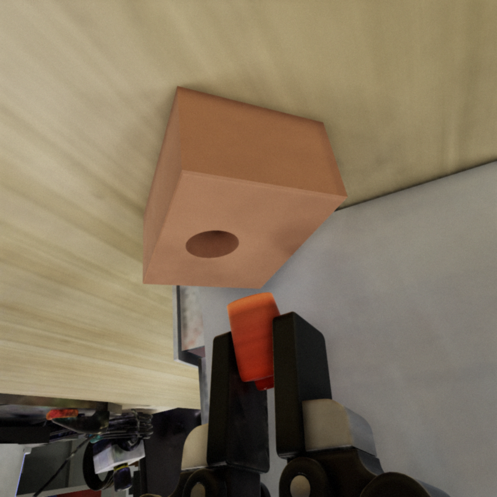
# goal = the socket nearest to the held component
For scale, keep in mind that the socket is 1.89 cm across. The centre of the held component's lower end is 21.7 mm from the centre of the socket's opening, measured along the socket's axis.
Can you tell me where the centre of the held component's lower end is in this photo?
(249, 299)
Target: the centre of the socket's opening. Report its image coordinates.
(212, 245)
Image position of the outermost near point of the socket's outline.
(209, 230)
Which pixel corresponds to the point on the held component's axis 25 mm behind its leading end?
(271, 376)
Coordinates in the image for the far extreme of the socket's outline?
(214, 257)
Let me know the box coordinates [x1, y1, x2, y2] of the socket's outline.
[185, 230, 238, 257]
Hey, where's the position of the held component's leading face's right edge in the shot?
(272, 293)
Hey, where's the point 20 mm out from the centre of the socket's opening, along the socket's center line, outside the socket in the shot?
(217, 297)
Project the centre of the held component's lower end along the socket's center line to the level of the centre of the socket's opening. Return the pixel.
(241, 243)
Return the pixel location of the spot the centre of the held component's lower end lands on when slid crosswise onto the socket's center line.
(218, 301)
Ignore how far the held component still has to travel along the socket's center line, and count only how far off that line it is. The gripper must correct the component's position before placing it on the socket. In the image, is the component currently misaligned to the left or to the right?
To the right
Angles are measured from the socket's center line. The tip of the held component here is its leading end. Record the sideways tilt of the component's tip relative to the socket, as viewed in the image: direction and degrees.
Left, 8°
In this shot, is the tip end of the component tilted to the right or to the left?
It's tilted to the left.
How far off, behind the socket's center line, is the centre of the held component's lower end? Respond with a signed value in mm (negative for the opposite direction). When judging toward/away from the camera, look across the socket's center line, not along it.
1.3
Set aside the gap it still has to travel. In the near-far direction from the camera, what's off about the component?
It's too far from the camera.
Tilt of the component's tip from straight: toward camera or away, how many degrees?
Toward, 12°
